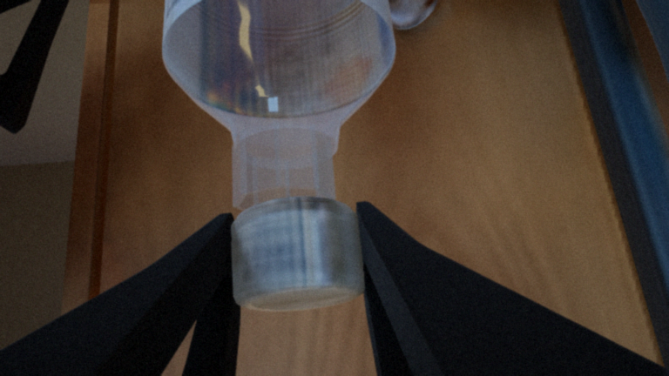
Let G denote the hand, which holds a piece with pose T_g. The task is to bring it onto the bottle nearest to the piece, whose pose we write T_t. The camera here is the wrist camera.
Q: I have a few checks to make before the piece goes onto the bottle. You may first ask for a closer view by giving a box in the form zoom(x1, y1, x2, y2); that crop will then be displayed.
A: zoom(180, 100, 400, 320)
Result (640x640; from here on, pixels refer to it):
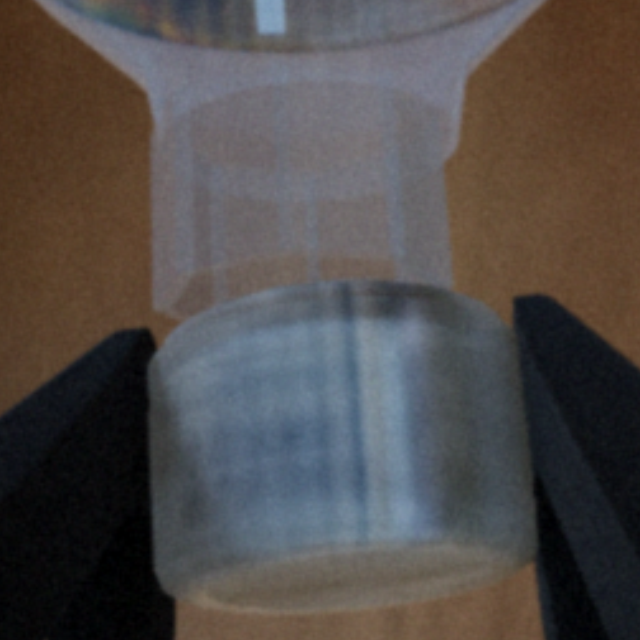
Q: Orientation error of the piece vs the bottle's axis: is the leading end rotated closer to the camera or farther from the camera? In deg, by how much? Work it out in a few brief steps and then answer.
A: Leading end at (335,340)
10 mm back along its center line: (343,461)
If it were straight, that would be at (341,463)
The difference has a component of 1.8 px closer to the camera
At about 2.51 px/mm, that's 1.8 / 2.51 = 0.7 mm
Its back end leans asin(0.7 / 10) = 4° that way, so its leading end points farther from the camera
Final answer: farther, 4 deg
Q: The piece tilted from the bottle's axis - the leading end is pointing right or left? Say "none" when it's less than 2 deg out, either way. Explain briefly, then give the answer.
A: Leading end at (335,340)
10 mm back along its center line: (343,461)
If it were straight, that would be at (341,463)
The difference has a component of 1.5 px right
At about 12.99 px/mm, that's 1.5 / 12.99 = 0.1 mm
Its back end leans asin(0.1 / 10) = 1° that way, so its leading end points left
Final answer: none
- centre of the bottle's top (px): (303,298)
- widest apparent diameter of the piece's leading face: 341 px
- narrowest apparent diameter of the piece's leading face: 118 px
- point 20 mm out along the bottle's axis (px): (314,548)
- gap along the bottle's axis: 3.6 mm
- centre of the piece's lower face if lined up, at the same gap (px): (305,341)
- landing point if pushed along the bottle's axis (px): (332,297)
